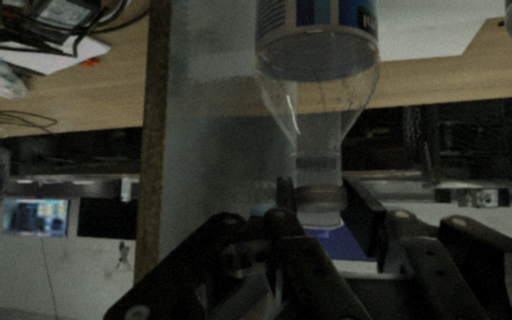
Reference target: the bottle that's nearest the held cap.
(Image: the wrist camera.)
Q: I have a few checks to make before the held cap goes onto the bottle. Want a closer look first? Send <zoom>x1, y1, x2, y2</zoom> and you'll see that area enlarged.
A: <zoom>260, 150, 360, 250</zoom>
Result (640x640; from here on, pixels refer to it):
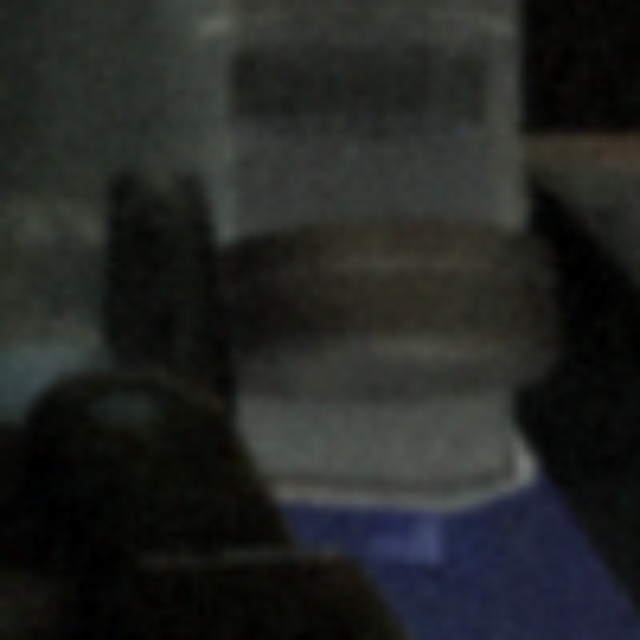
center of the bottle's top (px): [353, 129]
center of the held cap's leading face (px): [374, 256]
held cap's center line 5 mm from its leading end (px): [378, 321]
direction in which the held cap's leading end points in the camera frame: [-0.01, -0.96, 0.29]
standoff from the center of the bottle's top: 10.8 mm
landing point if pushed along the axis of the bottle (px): [374, 116]
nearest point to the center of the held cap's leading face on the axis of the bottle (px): [354, 261]
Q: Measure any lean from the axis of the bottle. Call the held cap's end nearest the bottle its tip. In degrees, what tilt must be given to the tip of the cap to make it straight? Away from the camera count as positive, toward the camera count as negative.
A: -9°
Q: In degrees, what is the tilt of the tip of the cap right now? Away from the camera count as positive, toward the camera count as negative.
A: +9°
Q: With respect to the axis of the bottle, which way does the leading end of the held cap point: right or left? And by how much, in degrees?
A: left, 3 degrees
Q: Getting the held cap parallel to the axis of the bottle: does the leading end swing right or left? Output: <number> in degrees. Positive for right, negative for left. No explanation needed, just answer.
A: 3
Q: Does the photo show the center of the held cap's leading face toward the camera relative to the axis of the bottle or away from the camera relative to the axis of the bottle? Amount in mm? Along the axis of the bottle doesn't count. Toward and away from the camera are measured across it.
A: Can't tell exactly from this view: somewhere between 24.0 mm toward and 2.0 mm toward. I'd look again from closer, or from another side.
